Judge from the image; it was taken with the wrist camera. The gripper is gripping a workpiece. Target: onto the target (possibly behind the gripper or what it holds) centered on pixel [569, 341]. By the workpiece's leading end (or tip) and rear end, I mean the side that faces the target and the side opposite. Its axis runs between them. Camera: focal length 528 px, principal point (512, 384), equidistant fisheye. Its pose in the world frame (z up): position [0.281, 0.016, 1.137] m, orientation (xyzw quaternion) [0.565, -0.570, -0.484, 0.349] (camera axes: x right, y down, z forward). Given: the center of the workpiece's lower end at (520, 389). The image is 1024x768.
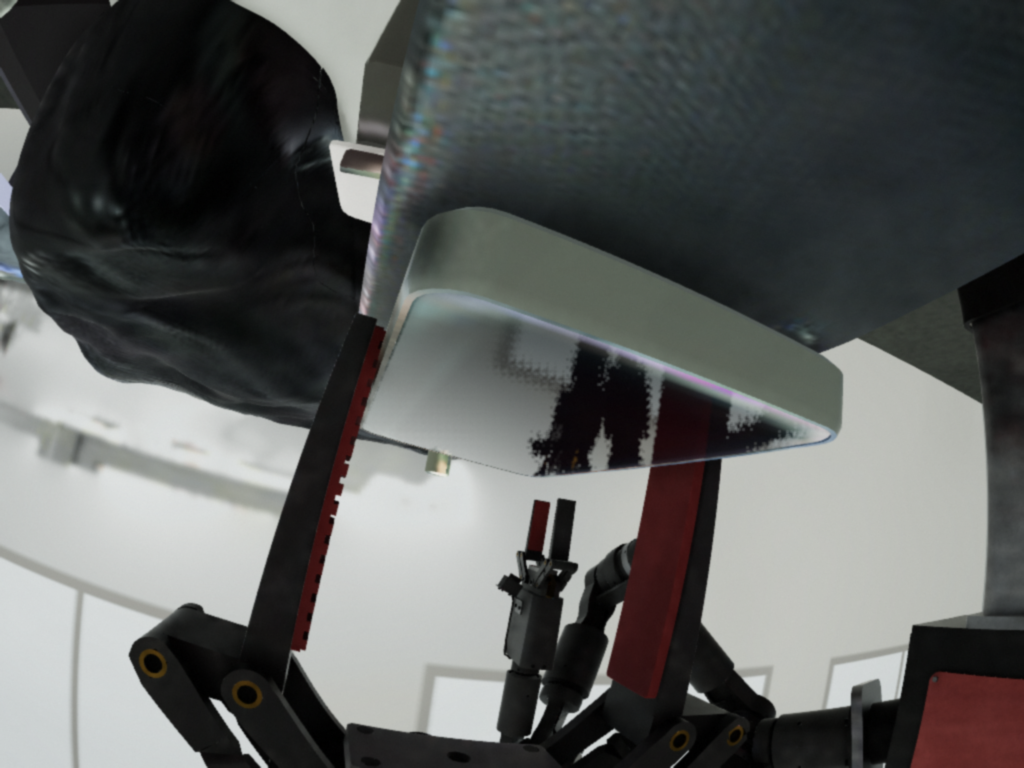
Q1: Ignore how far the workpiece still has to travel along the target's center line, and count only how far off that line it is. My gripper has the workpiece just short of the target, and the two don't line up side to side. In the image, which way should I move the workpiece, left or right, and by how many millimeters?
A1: Right, 12.1 mm
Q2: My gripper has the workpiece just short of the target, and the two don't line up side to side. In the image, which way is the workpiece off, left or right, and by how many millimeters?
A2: Left, 12.1 mm
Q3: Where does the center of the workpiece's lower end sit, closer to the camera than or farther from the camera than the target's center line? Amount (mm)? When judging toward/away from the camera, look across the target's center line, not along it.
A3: Closer, 0.3 mm
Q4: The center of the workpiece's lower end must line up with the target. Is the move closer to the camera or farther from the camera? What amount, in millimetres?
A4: Farther, 0.3 mm
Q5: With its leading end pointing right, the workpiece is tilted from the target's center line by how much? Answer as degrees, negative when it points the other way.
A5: 4
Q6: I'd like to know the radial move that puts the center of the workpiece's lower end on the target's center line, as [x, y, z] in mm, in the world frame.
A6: [-1.6, -12.0, 0.0]
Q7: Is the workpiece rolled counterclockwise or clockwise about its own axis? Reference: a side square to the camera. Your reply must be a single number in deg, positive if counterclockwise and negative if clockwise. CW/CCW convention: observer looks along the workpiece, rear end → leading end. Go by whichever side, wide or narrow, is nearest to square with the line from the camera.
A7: -16
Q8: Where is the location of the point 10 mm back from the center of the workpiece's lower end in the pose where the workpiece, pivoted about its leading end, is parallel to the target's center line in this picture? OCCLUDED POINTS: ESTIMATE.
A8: (514, 423)
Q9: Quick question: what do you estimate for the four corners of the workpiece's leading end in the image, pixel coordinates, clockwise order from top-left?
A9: (447, 183), (855, 367), (540, 448), (367, 398)
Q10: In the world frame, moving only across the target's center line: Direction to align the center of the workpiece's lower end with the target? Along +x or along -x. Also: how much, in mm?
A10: -x, 1.6 mm
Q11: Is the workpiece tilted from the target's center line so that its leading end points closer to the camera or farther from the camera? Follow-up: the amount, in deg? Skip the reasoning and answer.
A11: Closer, 1°
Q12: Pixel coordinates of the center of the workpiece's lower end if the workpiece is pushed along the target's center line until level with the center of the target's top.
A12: (528, 335)
